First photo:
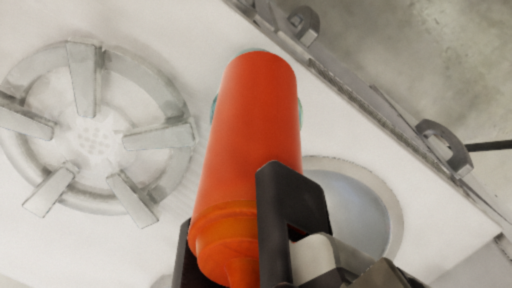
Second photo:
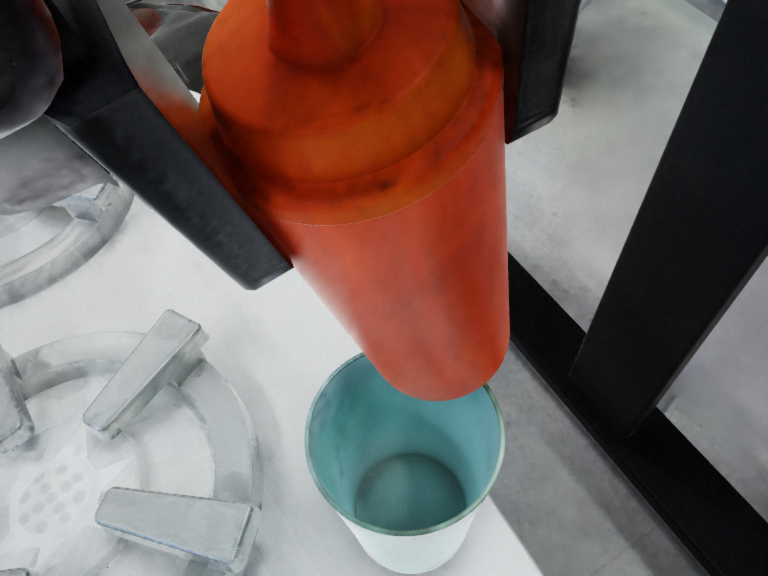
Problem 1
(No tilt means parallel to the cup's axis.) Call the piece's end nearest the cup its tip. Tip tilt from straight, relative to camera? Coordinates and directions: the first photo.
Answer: 13.9° toward the camera.
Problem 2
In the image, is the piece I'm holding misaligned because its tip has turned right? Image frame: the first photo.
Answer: Yes
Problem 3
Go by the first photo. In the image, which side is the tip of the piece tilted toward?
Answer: Right
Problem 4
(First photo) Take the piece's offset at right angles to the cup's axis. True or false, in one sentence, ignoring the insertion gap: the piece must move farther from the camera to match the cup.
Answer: True, it must move farther from the camera.
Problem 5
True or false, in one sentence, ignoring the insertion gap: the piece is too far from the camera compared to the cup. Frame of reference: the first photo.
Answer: False, it is not too far from the camera.
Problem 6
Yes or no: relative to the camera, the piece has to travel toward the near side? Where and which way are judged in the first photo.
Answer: No
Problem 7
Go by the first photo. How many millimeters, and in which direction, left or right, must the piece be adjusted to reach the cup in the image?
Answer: 2 mm, left
